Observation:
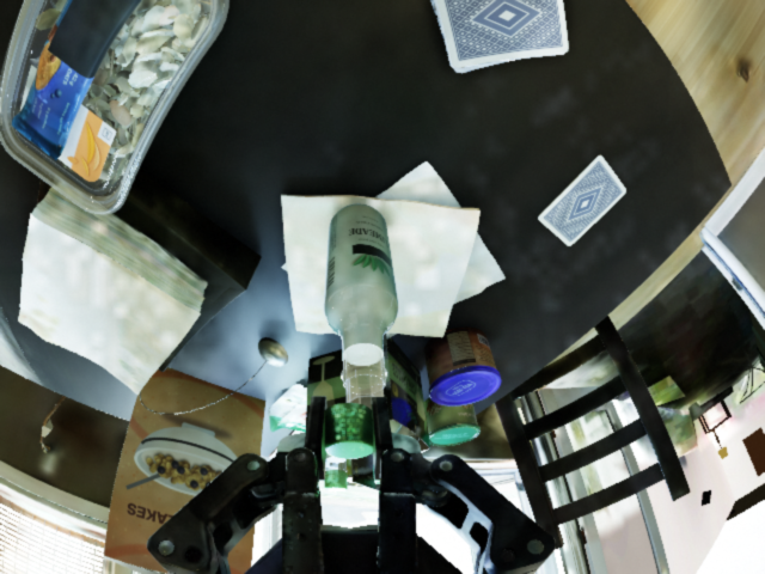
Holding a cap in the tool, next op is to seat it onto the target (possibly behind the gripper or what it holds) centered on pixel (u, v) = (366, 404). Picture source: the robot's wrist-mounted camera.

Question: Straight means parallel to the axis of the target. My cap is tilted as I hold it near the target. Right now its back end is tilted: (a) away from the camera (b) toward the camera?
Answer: b

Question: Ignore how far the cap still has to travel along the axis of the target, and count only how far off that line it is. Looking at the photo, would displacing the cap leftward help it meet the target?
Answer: No

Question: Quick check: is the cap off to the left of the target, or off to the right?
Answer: It's off to the left.

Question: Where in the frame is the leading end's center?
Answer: [348, 414]

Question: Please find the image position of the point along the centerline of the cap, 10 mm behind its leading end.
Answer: [348, 432]

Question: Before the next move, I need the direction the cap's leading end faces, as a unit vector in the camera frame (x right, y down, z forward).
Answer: [-0.08, -0.65, 0.76]

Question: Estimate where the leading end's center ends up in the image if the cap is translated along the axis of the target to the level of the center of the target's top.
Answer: [347, 401]

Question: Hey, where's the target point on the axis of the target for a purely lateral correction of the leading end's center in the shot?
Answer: [366, 417]

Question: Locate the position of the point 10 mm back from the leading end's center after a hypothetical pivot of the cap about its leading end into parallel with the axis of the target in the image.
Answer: [348, 433]
